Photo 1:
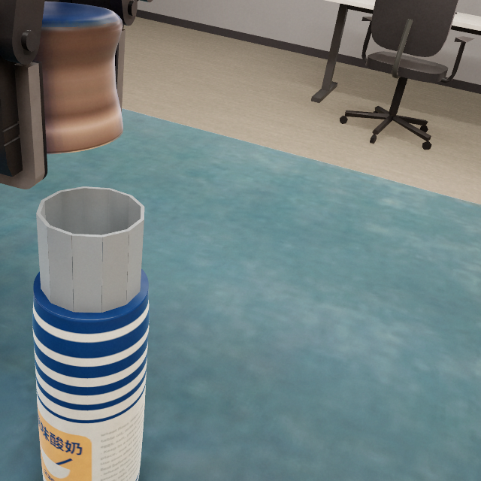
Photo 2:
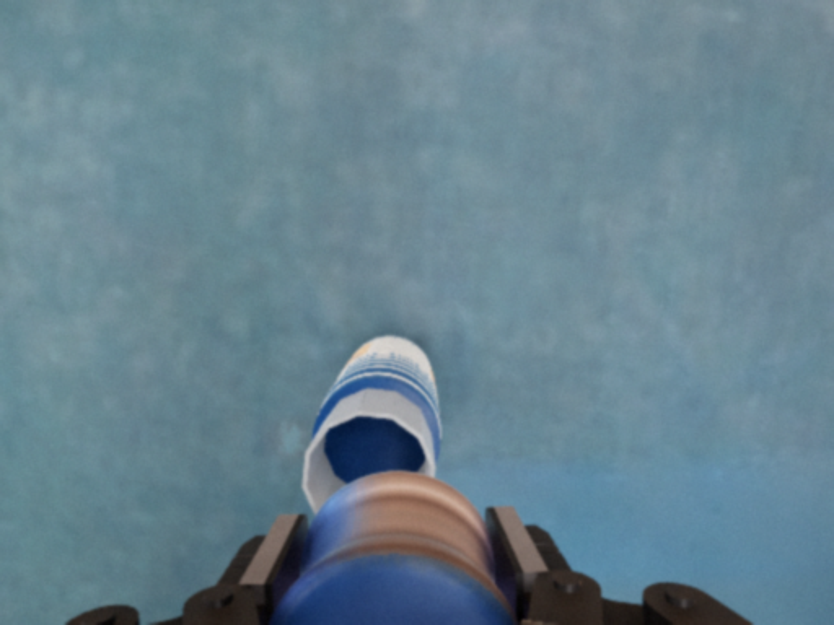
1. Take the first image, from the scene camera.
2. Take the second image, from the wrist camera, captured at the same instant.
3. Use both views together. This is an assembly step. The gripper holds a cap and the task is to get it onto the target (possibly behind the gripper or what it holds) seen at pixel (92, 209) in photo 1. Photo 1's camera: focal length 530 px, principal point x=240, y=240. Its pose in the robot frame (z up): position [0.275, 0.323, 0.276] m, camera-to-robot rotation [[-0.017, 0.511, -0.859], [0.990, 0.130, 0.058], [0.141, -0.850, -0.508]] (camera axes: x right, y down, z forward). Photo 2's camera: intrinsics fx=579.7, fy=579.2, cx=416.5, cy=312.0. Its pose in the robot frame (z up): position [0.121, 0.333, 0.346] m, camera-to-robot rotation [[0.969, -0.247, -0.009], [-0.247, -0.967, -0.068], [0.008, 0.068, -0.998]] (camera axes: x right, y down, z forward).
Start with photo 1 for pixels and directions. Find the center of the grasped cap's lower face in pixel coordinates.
x=53, y=130

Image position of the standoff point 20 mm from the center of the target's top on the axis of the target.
x=92, y=162

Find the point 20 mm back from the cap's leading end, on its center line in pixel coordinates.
x=46, y=70

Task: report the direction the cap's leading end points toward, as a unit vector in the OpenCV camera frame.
[-0.06, 0.87, 0.49]

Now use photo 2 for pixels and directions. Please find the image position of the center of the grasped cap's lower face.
x=398, y=560

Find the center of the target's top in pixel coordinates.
x=368, y=476

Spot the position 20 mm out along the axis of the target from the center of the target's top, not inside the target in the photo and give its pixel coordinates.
x=363, y=502

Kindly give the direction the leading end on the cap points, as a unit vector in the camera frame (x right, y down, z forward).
[-0.01, -0.15, 0.99]

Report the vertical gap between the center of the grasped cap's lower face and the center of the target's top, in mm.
33.0

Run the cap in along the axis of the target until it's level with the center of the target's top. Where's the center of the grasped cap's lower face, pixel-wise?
x=400, y=506

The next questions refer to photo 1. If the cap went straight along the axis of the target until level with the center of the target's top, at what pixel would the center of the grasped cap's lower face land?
x=56, y=214

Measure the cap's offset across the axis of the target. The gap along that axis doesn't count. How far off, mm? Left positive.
13.0 mm

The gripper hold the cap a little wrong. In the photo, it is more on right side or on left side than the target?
Left side

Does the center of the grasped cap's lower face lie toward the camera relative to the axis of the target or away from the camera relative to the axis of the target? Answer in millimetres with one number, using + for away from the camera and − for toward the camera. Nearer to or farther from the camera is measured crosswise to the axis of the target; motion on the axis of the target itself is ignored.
-3.5

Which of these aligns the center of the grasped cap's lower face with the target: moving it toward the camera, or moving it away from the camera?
away

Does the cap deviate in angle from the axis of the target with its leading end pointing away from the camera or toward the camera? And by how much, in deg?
3° toward

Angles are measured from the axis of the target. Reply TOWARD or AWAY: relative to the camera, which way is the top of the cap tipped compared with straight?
AWAY

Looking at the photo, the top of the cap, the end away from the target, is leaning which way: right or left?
left

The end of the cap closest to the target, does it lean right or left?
It leans right.

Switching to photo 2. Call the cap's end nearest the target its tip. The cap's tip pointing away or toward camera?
toward

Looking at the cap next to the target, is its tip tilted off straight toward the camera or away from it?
Its tip is tilted off toward the camera.
